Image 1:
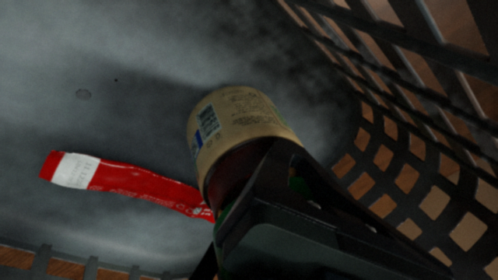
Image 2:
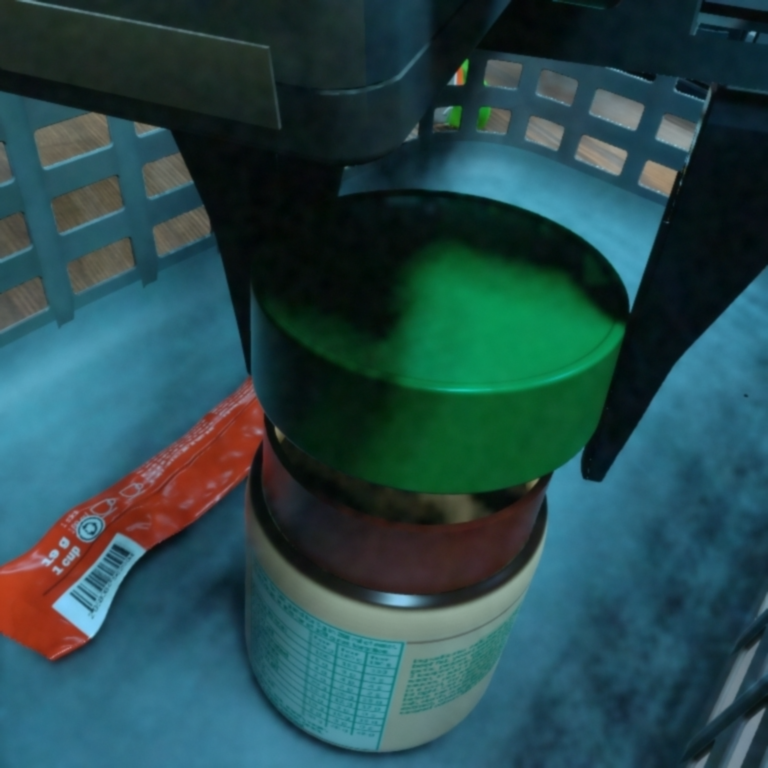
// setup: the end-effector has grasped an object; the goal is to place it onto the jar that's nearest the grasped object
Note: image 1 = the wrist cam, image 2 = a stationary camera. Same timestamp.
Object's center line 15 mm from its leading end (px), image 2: (436, 300)
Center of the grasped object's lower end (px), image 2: (427, 366)
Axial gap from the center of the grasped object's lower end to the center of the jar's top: 12 mm
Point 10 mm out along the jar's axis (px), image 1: (276, 222)
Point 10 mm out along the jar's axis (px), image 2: (420, 375)
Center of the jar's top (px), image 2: (413, 413)
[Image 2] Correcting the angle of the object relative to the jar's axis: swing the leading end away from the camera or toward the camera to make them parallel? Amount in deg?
2.2 deg away
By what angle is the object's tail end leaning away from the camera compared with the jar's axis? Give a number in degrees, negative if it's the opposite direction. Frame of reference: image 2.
2.2
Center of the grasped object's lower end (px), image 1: (278, 224)
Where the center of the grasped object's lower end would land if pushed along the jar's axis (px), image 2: (418, 413)
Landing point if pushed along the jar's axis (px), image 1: (270, 206)
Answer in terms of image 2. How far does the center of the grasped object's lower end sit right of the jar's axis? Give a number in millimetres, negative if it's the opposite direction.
1
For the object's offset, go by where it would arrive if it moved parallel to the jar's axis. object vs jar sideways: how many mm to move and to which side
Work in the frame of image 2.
1 mm, left
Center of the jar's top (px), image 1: (269, 207)
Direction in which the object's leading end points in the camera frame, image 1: [-0.24, -0.61, 0.76]
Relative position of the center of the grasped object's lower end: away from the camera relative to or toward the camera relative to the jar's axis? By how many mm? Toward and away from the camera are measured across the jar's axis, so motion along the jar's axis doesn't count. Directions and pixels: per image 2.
0 mm
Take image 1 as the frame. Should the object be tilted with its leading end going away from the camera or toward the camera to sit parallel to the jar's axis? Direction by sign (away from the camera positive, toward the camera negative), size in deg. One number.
0.8
